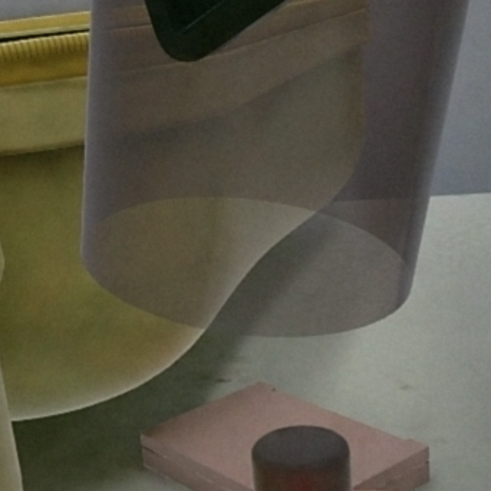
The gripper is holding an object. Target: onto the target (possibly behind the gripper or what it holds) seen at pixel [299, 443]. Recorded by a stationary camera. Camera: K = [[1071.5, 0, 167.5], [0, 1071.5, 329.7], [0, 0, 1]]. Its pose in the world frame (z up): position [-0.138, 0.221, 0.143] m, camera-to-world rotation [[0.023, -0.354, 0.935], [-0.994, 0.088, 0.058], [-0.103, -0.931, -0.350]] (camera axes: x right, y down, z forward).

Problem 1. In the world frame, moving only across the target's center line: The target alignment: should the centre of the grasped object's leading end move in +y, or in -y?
-y
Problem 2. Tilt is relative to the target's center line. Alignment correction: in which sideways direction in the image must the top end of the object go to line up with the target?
Left
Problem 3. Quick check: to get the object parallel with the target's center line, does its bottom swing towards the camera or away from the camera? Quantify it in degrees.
7° towards
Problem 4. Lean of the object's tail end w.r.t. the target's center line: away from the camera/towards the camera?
towards
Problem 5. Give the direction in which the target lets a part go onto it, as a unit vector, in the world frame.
[0.00, 0.00, -1.00]
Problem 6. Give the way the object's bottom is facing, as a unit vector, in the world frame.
[0.13, 0.18, -0.98]
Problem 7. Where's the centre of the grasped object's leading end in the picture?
[245, 258]
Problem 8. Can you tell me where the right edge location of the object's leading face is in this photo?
[410, 272]
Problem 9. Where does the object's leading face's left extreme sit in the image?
[82, 243]
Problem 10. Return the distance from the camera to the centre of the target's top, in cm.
17.5 cm
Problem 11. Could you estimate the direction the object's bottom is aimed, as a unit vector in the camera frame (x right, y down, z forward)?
[-0.07, 0.88, 0.47]
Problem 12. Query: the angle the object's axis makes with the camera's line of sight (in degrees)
66
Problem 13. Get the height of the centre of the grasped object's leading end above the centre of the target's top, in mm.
31.6
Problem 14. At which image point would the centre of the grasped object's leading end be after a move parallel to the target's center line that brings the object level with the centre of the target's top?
[261, 444]
